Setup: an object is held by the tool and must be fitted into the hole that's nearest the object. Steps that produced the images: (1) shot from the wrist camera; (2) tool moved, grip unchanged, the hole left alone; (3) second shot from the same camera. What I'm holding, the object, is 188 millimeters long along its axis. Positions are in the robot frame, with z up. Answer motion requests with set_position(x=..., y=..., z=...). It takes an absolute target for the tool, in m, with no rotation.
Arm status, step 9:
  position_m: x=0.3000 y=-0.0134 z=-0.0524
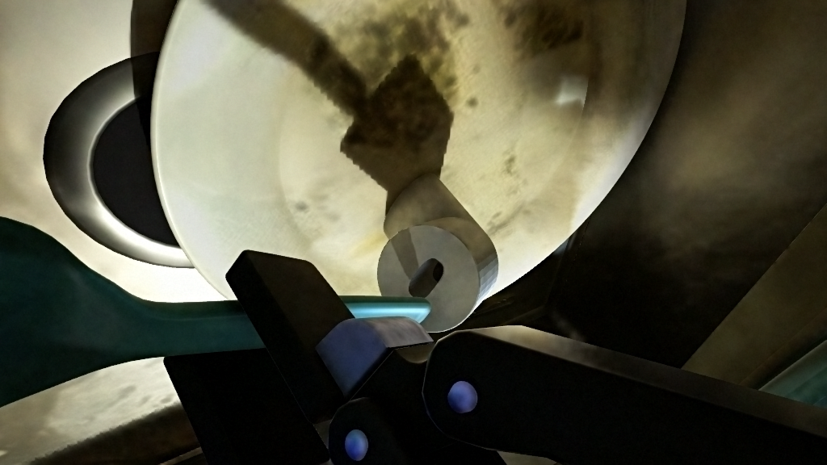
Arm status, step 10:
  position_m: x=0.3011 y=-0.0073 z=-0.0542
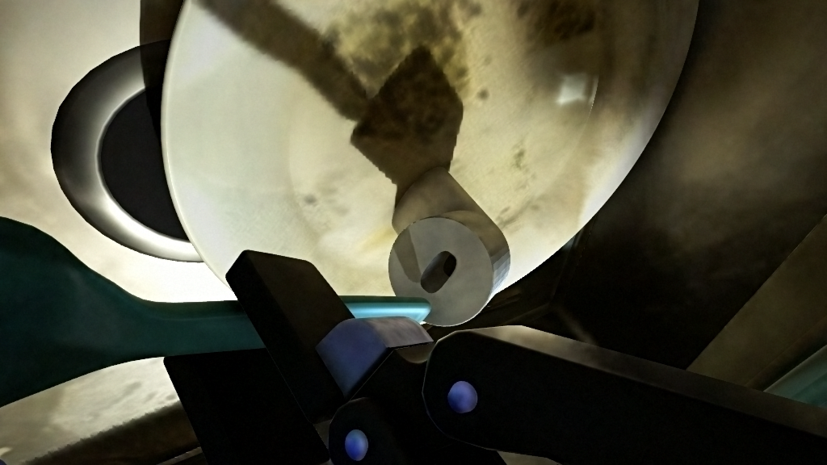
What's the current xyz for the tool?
x=0.3011 y=-0.0073 z=-0.0542

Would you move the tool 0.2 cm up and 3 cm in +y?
set_position(x=0.3011, y=0.0227, z=-0.0522)
